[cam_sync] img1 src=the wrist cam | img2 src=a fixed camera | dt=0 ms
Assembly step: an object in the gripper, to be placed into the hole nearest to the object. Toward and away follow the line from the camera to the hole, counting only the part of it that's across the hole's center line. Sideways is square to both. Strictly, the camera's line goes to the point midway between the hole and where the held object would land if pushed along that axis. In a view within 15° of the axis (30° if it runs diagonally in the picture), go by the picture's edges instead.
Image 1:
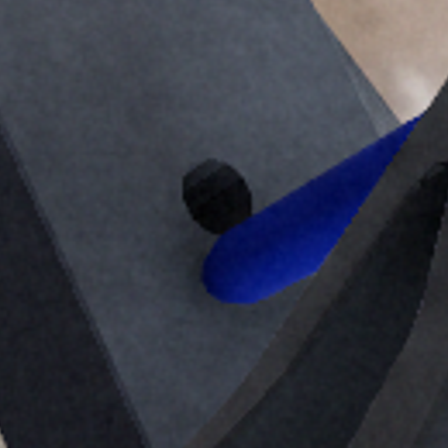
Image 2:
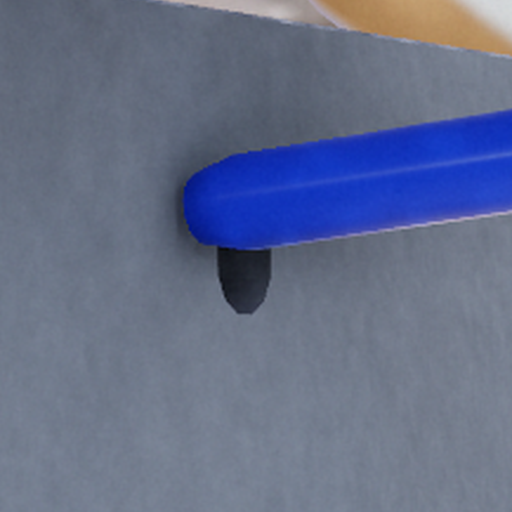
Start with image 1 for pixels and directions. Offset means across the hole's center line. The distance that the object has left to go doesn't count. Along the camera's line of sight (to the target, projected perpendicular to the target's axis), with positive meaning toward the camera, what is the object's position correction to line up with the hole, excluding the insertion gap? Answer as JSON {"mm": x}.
{"mm": -5.4}
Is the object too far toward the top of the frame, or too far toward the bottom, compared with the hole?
Too far toward the bottom
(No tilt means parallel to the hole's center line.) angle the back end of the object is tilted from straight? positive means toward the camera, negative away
+5.7°
